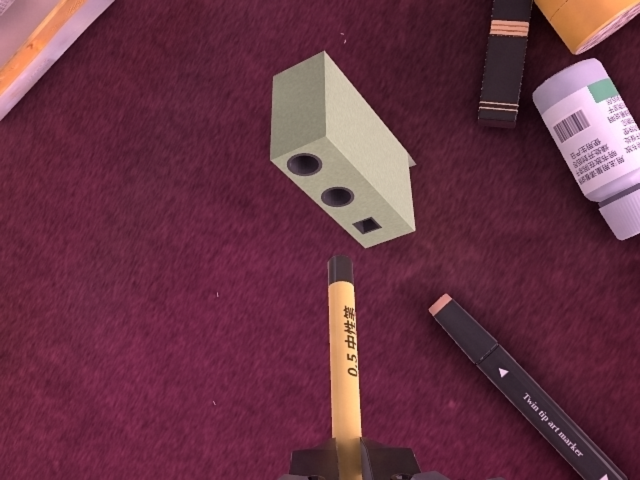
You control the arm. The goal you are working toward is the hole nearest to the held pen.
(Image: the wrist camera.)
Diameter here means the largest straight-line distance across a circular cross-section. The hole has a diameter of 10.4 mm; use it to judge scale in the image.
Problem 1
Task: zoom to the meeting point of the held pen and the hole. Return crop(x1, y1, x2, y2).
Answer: crop(220, 160, 440, 380)
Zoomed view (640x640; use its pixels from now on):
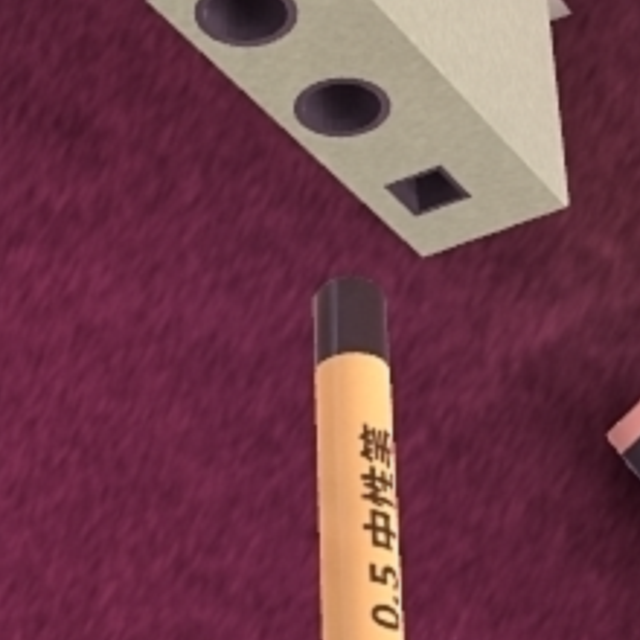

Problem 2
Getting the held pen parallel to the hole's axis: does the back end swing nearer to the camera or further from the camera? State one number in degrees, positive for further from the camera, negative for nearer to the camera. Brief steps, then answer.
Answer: If it were straight, the held pen would be seen about 58° from end-on
It's seen about 56° from end-on
Its back end leans 58 - 56 = 2° nearer to the camera, so its leading end points further from the camera
Answer: 2

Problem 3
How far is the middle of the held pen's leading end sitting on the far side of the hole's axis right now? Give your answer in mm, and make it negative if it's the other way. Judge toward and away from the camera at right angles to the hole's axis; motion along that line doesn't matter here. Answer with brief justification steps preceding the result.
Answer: Leading end at (349, 292), hole at (342, 107)
Gap along the axis ≈ 26.5 mm
Pushed straight in, it lands at (343, 126)
Its miss has a component of 18.6 px further from the camera
Scale that way ≈ 4.53 px/mm
Offset = 18.6 / 4.53 = 4.1 mm
Answer: 4.1

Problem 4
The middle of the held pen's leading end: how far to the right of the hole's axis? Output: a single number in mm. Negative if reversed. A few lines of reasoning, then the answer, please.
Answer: Leading end at (349, 292), hole at (342, 107)
Gap along the axis ≈ 26.5 mm
Pushed straight in, it lands at (343, 126)
Its miss has a component of 1.1 px to the right
Scale that way ≈ 7.48 px/mm
Offset = 1.1 / 7.48 = 0.1 mm
Answer: 0.1
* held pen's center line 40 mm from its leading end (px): (360, 578)
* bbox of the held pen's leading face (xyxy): [313, 272, 384, 312]
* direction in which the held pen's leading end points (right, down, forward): [-0.02, -0.81, 0.58]
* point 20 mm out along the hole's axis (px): (346, 232)
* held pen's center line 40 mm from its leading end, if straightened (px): (358, 582)
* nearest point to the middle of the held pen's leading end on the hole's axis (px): (347, 275)
